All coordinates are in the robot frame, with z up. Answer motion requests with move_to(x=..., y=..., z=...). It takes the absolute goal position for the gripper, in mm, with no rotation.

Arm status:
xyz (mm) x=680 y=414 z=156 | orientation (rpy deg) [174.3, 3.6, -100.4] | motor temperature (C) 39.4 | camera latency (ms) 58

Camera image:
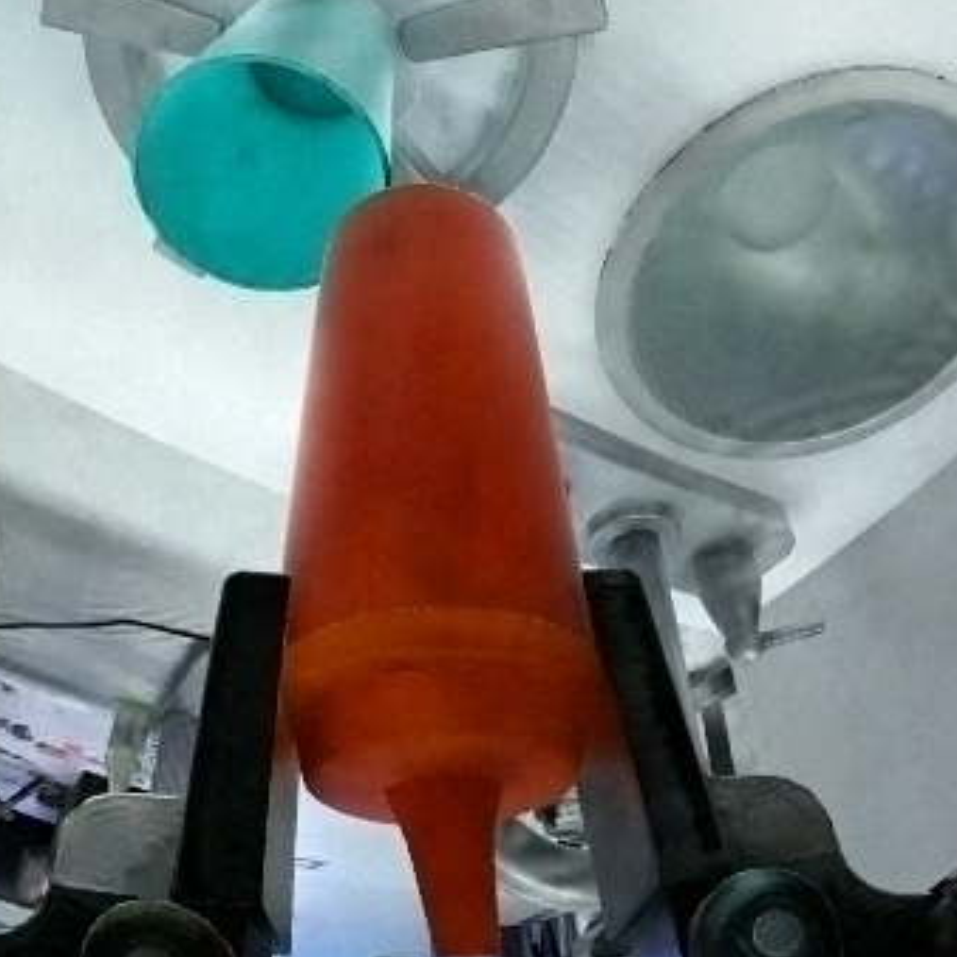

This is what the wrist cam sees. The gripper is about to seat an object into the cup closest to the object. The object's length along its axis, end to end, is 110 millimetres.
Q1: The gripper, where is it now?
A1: x=680 y=414 z=156

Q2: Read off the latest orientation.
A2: [174.3, 3.6, -100.4]

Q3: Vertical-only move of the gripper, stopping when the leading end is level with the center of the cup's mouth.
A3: move_to(x=680, y=414, z=151)

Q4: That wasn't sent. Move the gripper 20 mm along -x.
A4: move_to(x=660, y=414, z=156)
